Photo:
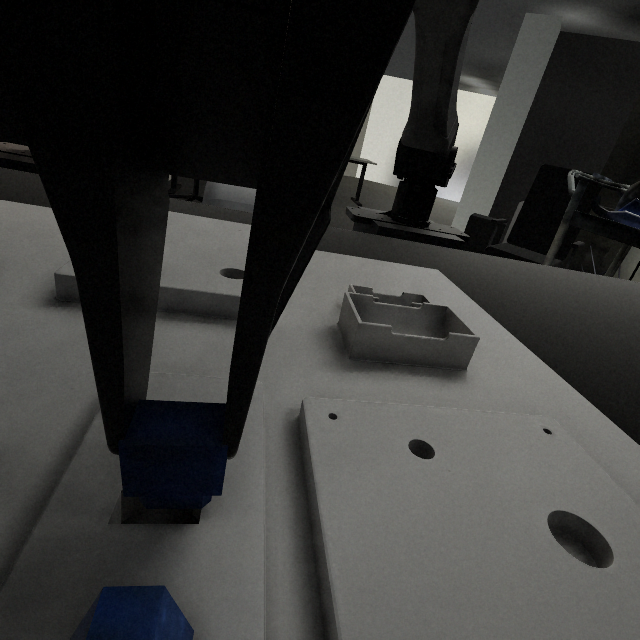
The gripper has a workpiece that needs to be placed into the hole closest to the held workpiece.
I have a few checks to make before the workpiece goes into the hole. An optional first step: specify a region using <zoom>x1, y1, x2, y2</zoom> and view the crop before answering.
<zoom>30, 360, 280, 610</zoom>
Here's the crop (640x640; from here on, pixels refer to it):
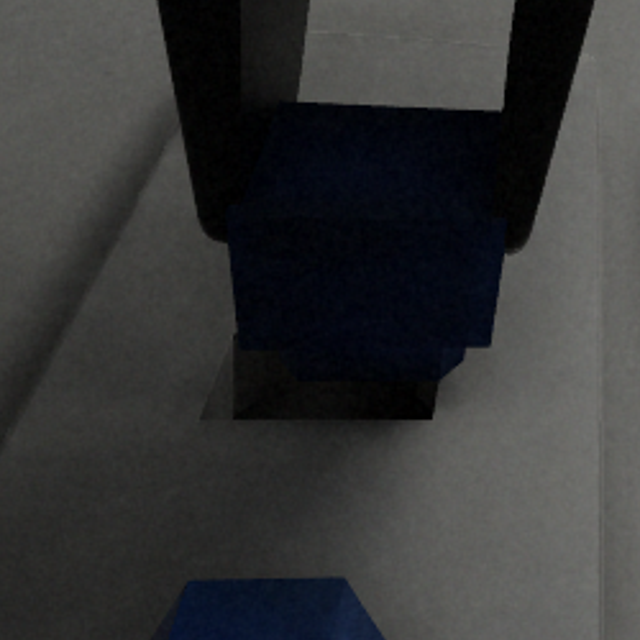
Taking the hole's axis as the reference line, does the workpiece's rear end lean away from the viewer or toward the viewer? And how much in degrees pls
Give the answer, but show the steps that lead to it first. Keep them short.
Lower end at (376, 342)
20 mm back along its center line: (380, 205)
If it were straight, that would be at (386, 185)
The difference has a component of 18.7 px toward the viewer
At about 8.4 px/mm, that's 18.7 / 8.4 = 2.2 mm
Its rear end leans asin(2.2 / 20) = 6° that way, so its lower end points away from the viewer
Final answer: toward, 6°
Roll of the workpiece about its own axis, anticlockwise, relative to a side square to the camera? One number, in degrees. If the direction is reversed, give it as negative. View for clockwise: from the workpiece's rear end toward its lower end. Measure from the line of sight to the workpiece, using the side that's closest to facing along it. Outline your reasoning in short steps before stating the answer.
Across its lower end, its midline runs from (284, 341) to (466, 342)
Square to the camera, that would run from (281, 353) to (466, 332)
So it's rolled about 8° clockwise
Final answer: -8
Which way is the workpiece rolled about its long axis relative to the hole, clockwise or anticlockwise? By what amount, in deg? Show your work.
Across its lower end, its midline runs from (284, 341) to (466, 342)
Matched to the hole, that would run from (284, 340) to (466, 343)
So it's rolled about 1° anticlockwise
Final answer: anticlockwise, 1°
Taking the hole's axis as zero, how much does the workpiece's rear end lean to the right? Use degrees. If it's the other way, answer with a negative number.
-1
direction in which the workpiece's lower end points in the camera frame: [-0.21, 0.82, 0.53]
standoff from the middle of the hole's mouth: 3.3 mm
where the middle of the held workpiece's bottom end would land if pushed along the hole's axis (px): (375, 365)
